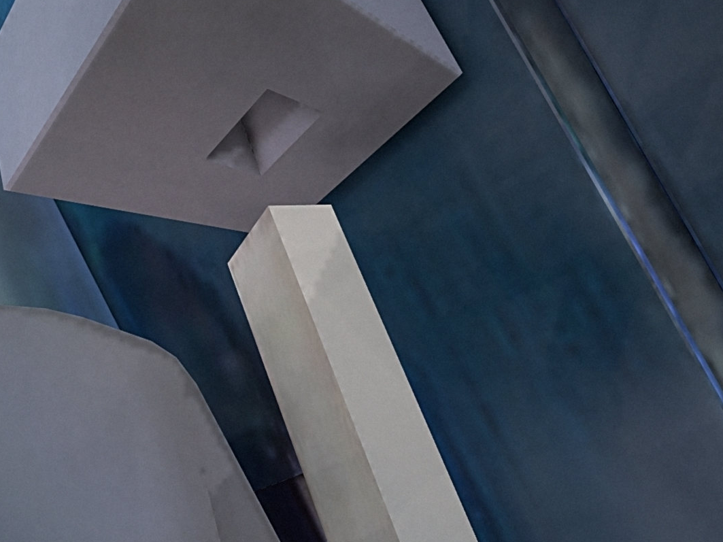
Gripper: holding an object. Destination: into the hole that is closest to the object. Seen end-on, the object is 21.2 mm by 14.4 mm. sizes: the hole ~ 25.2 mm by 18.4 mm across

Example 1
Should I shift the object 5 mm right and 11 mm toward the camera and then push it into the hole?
No. That move goes the wrong way. Roll the object 15.2 degrees clockwise, as seen from its tail end. Move the object 5 mm right and 11 mm away from the camera. Then guide it straight in.
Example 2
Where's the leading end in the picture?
(277, 233)
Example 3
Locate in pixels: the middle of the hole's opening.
(264, 136)
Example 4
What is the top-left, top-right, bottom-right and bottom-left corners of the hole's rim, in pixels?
(267, 88), (324, 112), (261, 175), (204, 159)
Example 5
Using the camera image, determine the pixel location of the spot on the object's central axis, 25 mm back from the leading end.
(320, 343)
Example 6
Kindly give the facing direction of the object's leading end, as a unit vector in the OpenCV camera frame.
[-0.36, -0.86, 0.35]
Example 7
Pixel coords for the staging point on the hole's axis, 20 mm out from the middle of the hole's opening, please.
(290, 202)
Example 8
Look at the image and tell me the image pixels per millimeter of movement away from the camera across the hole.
2.6
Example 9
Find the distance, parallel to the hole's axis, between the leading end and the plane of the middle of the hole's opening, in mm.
33 mm
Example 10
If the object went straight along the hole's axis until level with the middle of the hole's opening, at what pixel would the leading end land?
(233, 112)
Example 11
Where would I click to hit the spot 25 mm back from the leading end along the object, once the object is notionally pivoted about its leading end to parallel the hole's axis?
(317, 343)
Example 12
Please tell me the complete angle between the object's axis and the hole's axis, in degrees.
1.7
